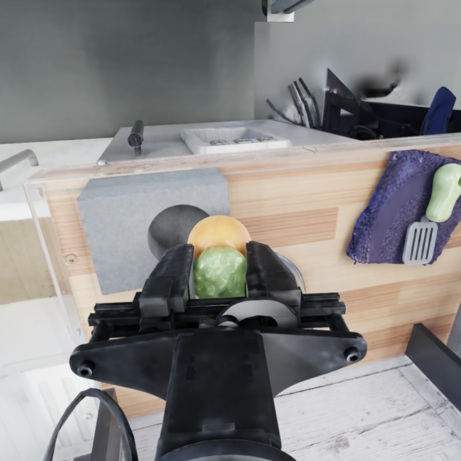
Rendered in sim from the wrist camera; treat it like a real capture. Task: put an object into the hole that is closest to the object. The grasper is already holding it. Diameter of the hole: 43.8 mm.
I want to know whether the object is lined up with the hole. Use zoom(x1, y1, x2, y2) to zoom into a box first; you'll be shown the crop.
zoom(100, 140, 300, 340)
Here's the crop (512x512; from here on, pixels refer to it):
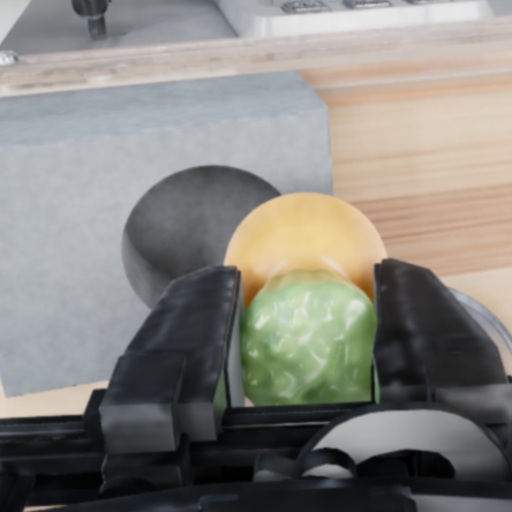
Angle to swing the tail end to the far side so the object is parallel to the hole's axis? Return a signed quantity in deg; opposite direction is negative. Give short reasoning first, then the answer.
Leading end at [306, 265]
30 mm back along its center line: [307, 330]
If it were straight, that would be at [335, 329]
The difference has a component of 7.4 px to the near side
At about 4.19 px/mm, that's 7.4 / 4.19 = 1.8 mm
Its tail end leans asin(1.8 / 30) = 3° that way, so its leading end points to the far side
So: 3
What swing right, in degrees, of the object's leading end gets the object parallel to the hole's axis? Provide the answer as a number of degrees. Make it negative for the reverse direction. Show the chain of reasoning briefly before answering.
Leading end at [306, 265]
30 mm back along its center line: [307, 330]
If it were straight, that would be at [335, 329]
The difference has a component of 27.1 px left
At about 4.97 px/mm, that's 27.1 / 4.97 = 5.5 mm
Its tail end leans asin(5.5 / 30) = 11° that way, so its leading end points right
So: -11
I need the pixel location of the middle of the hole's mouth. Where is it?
[212, 250]
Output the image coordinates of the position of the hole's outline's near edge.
[182, 170]
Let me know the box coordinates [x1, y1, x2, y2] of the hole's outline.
[121, 165, 299, 328]
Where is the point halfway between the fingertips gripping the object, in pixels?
[309, 309]
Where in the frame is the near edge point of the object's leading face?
[284, 193]
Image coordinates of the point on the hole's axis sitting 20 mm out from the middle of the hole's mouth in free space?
[220, 287]
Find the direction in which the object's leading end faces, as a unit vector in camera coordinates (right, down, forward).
[-0.04, -0.40, 0.92]
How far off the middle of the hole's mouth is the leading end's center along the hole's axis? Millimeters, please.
13.5 mm
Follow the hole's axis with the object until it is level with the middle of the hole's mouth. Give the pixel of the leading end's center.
[295, 241]
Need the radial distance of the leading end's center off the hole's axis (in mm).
20.7 mm
